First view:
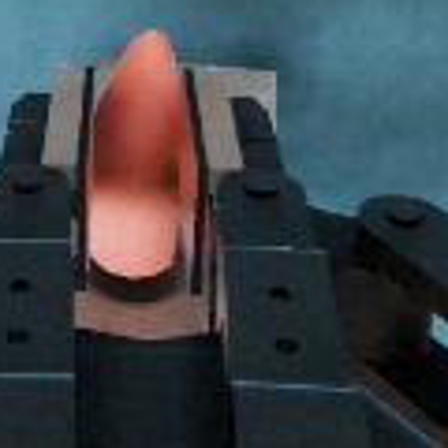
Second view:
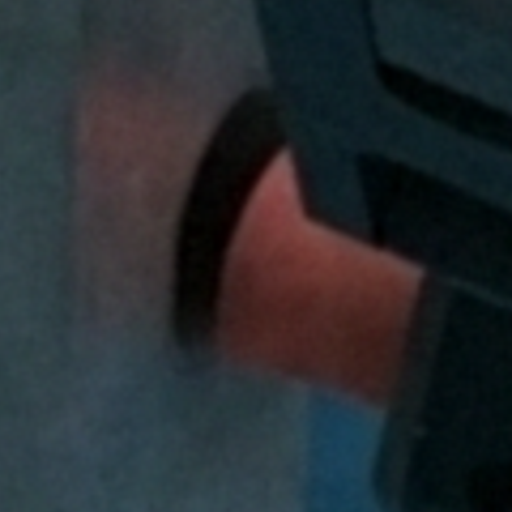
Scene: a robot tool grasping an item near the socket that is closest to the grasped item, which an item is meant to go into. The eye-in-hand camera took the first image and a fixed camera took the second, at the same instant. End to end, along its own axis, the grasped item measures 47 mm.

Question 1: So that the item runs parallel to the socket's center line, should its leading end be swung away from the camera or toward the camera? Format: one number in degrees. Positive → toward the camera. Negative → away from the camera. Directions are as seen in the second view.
-1
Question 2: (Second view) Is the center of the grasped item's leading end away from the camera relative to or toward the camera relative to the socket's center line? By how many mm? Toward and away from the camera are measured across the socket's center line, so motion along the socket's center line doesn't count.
away, 1.4 mm
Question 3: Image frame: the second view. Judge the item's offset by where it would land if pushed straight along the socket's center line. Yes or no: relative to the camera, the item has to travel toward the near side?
Yes
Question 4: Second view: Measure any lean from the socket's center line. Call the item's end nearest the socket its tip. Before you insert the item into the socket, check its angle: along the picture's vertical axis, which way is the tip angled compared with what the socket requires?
Up
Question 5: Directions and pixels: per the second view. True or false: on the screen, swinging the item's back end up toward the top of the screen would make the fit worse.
False
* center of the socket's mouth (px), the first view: [132, 265]
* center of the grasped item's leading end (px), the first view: [133, 247]
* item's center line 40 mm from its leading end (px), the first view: [144, 63]
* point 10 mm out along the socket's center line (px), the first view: [134, 225]
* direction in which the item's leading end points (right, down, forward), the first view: [0.00, 0.83, 0.55]
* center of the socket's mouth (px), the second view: [232, 217]
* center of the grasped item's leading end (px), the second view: [269, 251]
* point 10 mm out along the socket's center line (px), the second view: [373, 257]
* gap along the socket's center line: 2.6 mm
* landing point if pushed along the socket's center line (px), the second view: [233, 241]
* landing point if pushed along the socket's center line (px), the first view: [132, 257]
